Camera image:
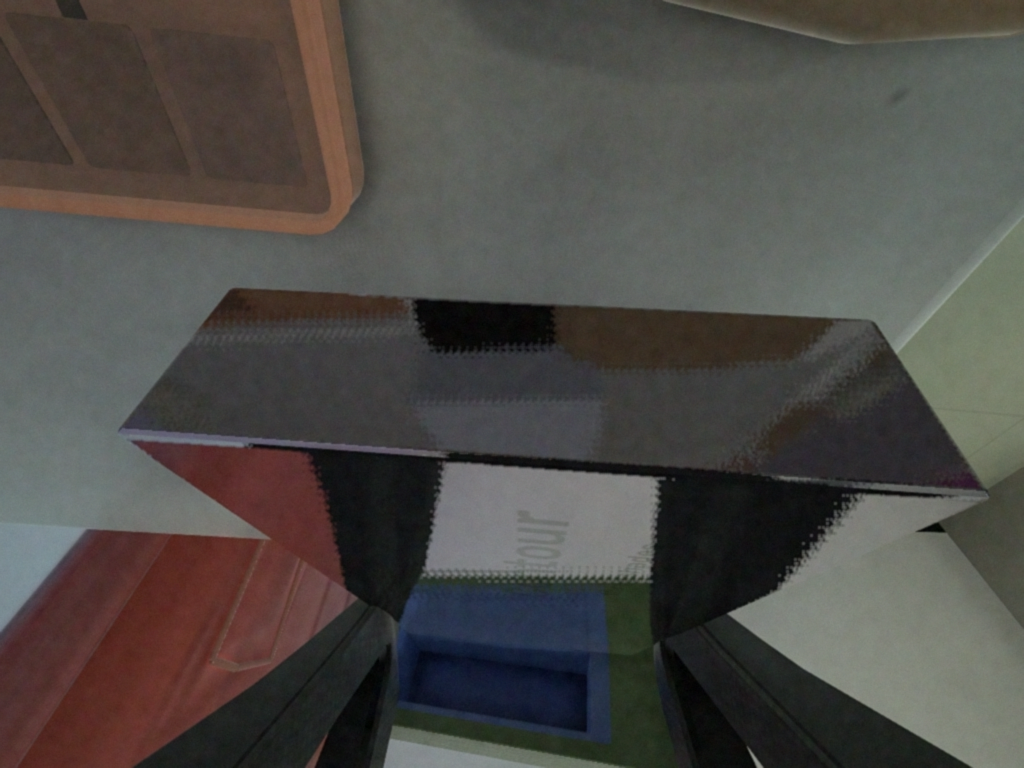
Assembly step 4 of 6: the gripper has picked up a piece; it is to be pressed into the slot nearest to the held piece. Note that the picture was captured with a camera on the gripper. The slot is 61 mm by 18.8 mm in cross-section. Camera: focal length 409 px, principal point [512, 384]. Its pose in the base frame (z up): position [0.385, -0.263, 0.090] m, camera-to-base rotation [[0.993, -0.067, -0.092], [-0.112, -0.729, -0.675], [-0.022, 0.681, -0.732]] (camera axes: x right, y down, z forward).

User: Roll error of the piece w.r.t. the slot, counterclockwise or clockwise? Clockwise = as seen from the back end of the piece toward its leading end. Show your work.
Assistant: Across its leading end, its midline runs from [415, 598] to [629, 619]
Matched to the slot, that would run from [417, 593] to [630, 625]
So it's rolled about 3° counterclockwise
Answer: Counterclockwise

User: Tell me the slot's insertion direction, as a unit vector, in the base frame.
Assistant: [-0.03, -1.00, 0.00]

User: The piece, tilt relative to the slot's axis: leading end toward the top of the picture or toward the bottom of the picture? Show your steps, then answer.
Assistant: Leading end at [521, 608]
50 mm back along its center line: [523, 556]
If it were straight, that would be at [502, 515]
The difference has a component of 40.3 px toward the bottom of the picture
At about 5.16 px/mm, that's 40.3 / 5.16 = 7.8 mm
Its back end leans asin(7.8 / 50) = 9° that way, so its leading end points toward the top of the picture
Answer: Up

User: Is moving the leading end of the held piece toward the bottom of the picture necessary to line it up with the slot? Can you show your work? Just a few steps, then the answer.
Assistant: Leading end at [521, 608], slot at [486, 674]
Gap along the axis ≈ 24.0 mm
Pushed straight in, it lands at [526, 636]
Its miss has a component of 37.4 px toward the top of the picture
Scale that way ≈ 3.81 px/mm
Offset = 37.4 / 3.81 = 9.8 mm
Answer: Yes

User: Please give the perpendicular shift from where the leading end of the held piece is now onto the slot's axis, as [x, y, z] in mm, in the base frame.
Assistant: [-12.0, 0.3, 10.1]

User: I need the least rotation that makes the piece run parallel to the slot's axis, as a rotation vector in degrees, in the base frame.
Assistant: [-9, 0, 5]

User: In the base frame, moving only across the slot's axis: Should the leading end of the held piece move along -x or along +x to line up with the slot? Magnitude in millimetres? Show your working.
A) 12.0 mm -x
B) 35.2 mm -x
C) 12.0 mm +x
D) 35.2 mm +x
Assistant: Move right ≈ -12.2 mm, along [1.00, -0.03, -0.02]
Move toward the bottom of the picture ≈ 9.8 mm, along [0.02, 0.00, 1.00]
x: -12.2 × 1.0 + 9.8 × 0.02 = -12.0 mm
Answer: A

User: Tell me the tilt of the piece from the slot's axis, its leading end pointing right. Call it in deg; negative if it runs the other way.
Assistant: -4

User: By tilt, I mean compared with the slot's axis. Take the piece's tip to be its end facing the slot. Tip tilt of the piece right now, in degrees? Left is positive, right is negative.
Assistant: +4°

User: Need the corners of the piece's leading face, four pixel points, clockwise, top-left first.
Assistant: [422, 567], [626, 585], [632, 655], [408, 633]

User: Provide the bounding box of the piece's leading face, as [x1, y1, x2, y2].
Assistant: [408, 567, 632, 655]

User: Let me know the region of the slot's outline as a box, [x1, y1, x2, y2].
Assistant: [379, 626, 590, 733]

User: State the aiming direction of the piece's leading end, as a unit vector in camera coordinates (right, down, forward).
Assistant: [0.01, 0.62, 0.79]
